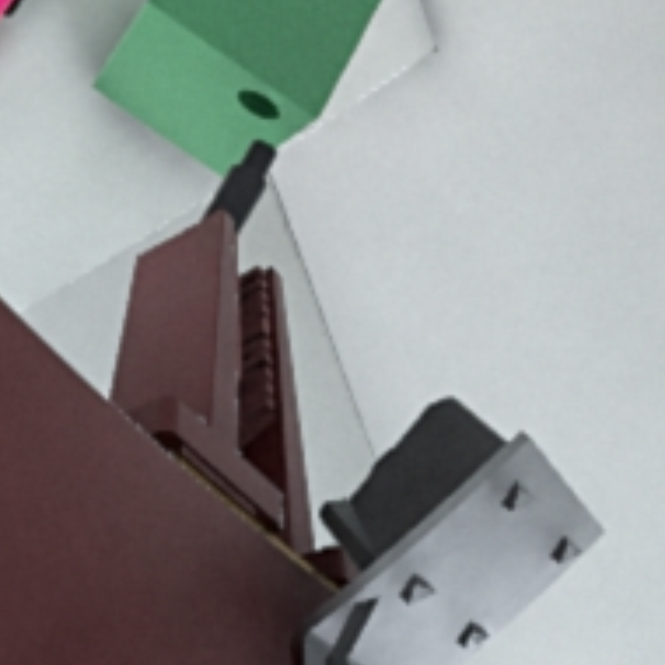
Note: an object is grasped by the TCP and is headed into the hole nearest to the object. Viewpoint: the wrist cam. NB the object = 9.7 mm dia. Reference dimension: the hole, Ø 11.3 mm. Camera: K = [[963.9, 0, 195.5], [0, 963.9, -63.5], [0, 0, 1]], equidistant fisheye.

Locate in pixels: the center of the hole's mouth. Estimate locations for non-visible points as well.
(258, 105)
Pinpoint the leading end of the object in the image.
(264, 149)
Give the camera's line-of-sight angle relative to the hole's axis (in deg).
62.6
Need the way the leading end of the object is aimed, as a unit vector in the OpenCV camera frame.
[0.46, -0.60, 0.66]
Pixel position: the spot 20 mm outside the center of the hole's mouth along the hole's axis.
(218, 172)
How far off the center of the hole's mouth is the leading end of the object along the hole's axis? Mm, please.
9.2 mm
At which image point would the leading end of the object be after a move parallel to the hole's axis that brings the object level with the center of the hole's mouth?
(281, 119)
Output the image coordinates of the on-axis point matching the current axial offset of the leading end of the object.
(240, 135)
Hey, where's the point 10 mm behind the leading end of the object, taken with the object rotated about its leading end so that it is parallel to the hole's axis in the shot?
(244, 183)
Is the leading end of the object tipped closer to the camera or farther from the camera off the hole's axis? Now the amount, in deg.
7.6° farther
